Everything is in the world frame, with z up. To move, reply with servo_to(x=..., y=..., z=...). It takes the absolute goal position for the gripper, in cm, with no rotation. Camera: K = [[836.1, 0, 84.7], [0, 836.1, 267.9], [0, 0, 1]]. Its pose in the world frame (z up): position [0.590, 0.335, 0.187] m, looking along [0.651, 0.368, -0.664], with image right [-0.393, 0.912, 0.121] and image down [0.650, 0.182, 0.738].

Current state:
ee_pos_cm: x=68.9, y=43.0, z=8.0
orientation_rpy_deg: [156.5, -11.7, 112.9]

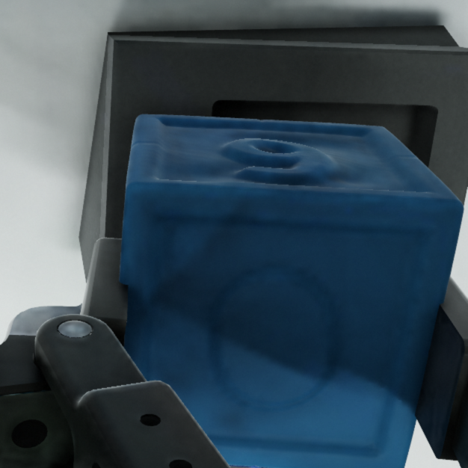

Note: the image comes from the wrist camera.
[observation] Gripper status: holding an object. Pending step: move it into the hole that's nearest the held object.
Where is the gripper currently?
x=68.9, y=43.0, z=8.0

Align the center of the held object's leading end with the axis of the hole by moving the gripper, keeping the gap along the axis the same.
servo_to(x=68.1, y=45.0, z=8.2)
